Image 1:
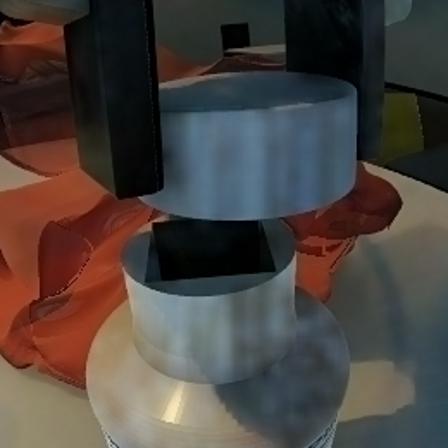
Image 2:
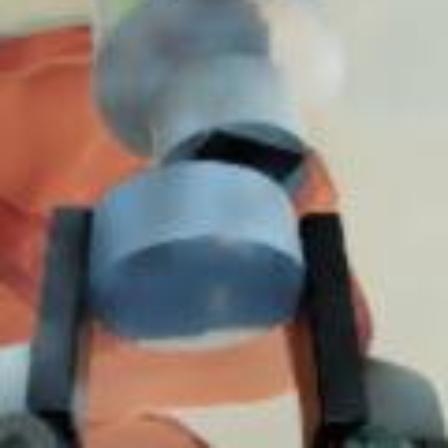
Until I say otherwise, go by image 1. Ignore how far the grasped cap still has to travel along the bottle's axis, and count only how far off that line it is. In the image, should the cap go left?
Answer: Yes

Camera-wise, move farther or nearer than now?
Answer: Nearer

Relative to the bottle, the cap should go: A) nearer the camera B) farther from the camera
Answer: A

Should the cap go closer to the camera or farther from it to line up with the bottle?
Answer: Closer
